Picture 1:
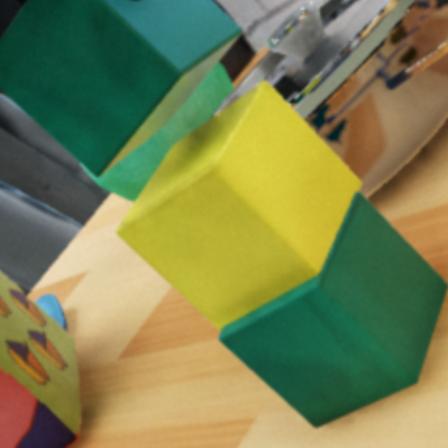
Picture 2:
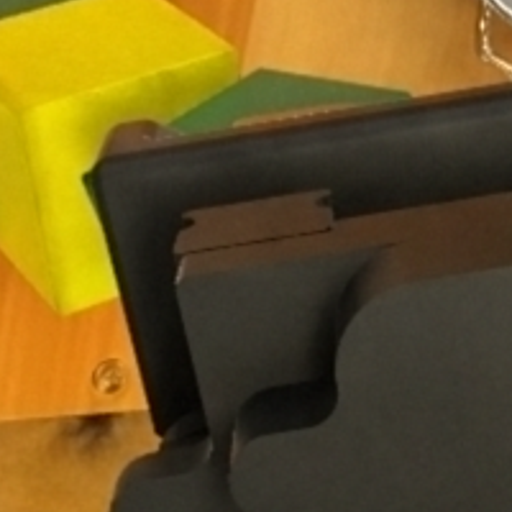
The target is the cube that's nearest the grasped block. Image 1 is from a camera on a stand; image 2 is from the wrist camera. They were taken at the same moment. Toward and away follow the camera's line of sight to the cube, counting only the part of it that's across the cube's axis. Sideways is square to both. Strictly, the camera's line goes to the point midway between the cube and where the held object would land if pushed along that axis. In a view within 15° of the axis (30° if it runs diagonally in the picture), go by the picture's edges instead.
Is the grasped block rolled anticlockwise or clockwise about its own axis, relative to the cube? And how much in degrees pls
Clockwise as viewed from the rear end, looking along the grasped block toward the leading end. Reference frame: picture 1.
9° anticlockwise

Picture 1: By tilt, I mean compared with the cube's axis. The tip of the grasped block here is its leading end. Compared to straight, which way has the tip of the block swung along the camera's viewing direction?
Toward the camera

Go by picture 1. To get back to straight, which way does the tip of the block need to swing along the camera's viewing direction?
Away from the camera

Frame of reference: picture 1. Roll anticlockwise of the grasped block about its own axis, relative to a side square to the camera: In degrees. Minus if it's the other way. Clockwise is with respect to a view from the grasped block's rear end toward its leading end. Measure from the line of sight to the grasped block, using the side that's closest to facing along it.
-32
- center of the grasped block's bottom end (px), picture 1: (172, 103)
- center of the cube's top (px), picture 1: (189, 154)
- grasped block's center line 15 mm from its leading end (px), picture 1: (113, 47)
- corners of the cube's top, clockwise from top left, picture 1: (171, 143), (265, 76), (211, 166), (112, 234)
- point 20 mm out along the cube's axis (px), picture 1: (112, 79)
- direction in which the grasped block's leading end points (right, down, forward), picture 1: [0.72, 0.68, 0.12]
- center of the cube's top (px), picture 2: (149, 185)
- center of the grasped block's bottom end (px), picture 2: (211, 219)
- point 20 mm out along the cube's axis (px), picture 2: (219, 249)
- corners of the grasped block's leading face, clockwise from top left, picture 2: (76, 174), (260, 64), (329, 259), (162, 375)
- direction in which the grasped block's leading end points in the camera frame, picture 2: [-0.65, -0.21, 0.73]
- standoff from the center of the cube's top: 8.8 mm
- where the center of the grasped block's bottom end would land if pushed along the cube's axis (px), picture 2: (180, 192)
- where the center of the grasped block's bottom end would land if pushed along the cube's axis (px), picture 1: (205, 136)
